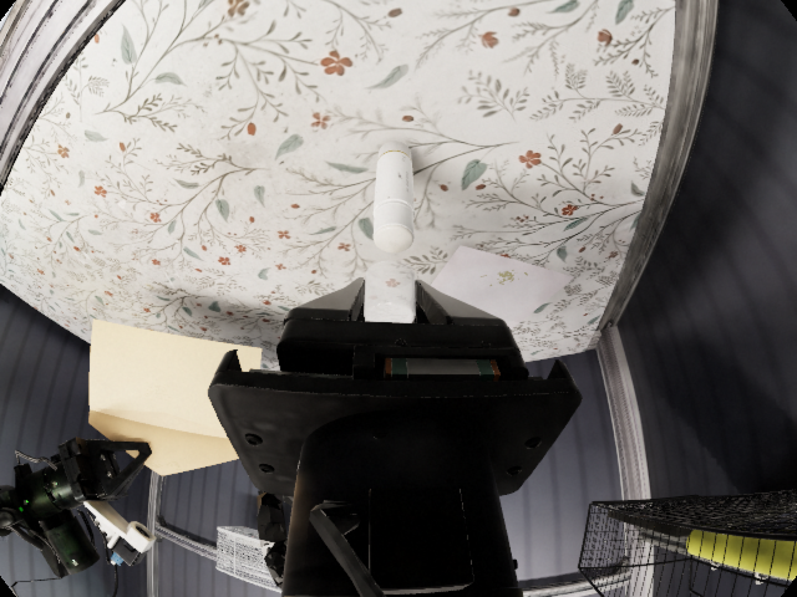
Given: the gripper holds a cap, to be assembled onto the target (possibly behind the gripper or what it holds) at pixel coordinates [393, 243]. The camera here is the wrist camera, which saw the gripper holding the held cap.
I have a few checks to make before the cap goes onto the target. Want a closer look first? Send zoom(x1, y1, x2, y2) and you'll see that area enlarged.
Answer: zoom(320, 200, 480, 360)
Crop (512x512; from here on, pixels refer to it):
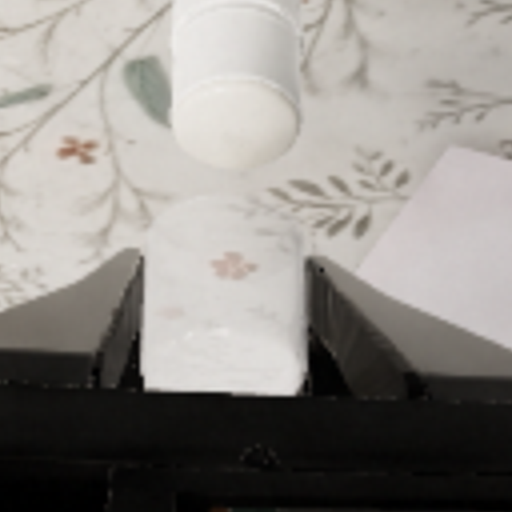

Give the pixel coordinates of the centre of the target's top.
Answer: (236, 137)

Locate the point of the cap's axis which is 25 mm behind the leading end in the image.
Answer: (223, 375)

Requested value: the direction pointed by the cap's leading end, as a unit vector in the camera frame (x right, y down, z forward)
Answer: [0.00, -0.84, 0.54]

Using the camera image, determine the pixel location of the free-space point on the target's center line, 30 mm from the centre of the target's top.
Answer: (235, 278)

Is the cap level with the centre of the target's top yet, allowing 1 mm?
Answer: no

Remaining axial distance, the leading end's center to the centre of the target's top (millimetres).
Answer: 22.5 mm

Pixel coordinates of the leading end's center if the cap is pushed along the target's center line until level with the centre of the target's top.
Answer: (227, 139)

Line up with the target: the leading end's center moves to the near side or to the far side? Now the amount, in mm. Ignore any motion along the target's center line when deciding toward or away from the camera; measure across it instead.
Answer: near side, 0.6 mm
